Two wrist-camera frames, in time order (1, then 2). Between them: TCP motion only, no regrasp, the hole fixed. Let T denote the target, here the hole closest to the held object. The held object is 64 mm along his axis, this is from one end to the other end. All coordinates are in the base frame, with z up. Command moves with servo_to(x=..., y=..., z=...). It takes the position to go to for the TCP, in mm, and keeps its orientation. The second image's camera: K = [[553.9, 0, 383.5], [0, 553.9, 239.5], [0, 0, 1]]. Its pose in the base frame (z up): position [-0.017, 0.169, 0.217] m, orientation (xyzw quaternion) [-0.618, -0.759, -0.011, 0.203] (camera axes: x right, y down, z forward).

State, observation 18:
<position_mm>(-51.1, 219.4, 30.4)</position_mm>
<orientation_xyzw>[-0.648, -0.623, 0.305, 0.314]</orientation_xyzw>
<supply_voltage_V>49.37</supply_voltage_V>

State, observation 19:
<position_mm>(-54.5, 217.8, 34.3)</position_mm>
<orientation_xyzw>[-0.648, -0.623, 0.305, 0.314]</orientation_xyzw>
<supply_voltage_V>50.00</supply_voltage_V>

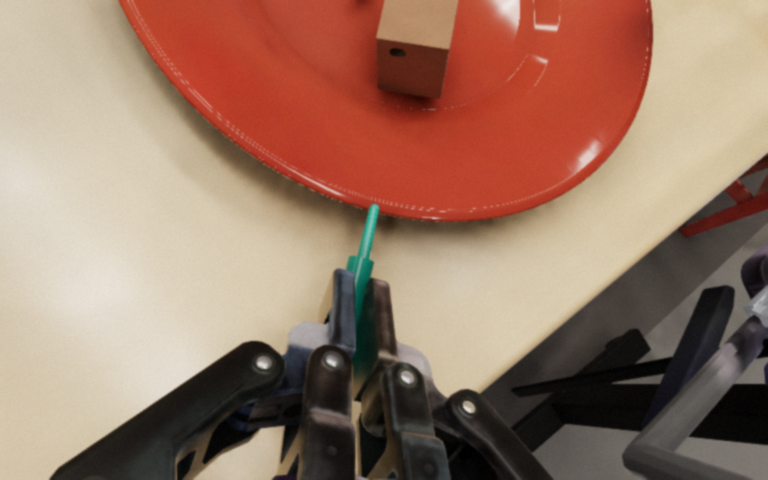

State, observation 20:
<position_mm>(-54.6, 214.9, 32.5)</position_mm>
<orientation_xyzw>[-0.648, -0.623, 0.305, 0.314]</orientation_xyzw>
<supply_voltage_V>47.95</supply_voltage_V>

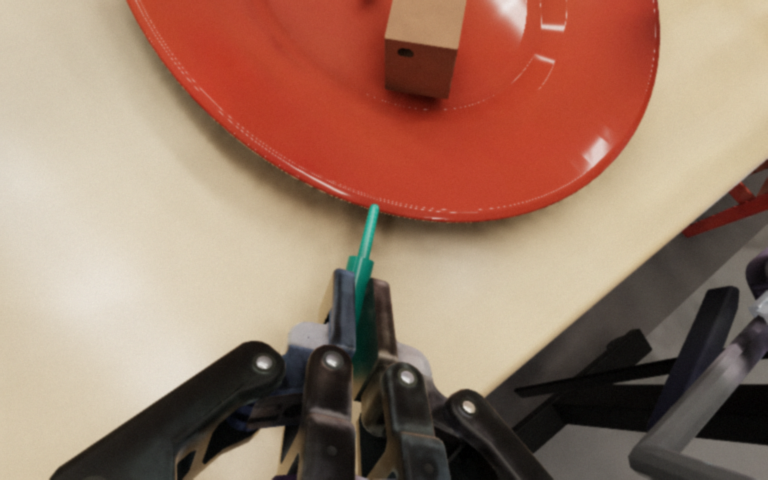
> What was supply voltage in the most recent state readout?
47.95 V

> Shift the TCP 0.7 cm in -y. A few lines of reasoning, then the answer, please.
Now at (-54.6, 214.9, 32.5)
Move by (0.0, -7.0, 0.0)
x: -54.6 + 0.0 = -54.6
y: 214.9 - 7.0 = 207.9
z: 32.5 + 0.0 = 32.5
Final answer: servo_to(x=-54.6, y=207.9, z=32.5)

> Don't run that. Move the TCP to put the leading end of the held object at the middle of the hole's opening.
servo_to(x=-119.1, y=215.5, z=37.1)

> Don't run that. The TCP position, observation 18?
(-51.1, 219.4, 30.4)
